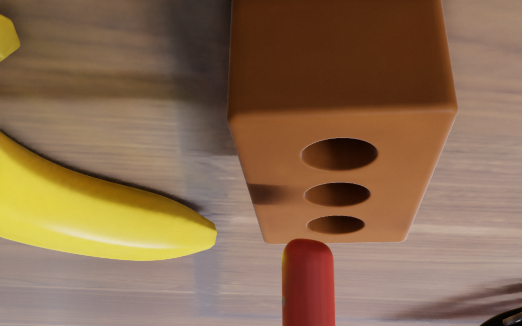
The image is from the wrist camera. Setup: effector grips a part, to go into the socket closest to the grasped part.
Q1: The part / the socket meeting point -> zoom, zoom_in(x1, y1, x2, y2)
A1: zoom_in(190, 86, 430, 326)
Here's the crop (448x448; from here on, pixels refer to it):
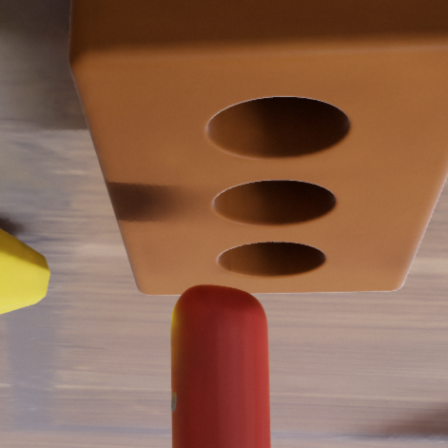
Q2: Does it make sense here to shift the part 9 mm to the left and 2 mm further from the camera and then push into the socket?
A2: No. That move goes the wrong way. Tilt the part's back end 5° to the right, pivoting on its leading end. Move the part 9 mm to the right and 2 mm further from the camera. Then guide it straight in.
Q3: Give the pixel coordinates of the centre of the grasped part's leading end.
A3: [218, 290]
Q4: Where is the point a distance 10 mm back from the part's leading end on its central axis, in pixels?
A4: [214, 351]
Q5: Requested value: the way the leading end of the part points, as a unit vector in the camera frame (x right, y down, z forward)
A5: [0.10, -0.89, 0.44]
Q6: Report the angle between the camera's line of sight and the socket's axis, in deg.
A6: 67
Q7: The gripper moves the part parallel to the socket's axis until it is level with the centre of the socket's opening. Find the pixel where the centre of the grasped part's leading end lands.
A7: [216, 200]
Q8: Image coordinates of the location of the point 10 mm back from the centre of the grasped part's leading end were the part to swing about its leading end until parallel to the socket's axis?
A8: [219, 352]
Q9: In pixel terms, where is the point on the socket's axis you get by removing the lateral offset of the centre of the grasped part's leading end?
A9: [278, 293]
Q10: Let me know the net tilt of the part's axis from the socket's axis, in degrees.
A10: 5
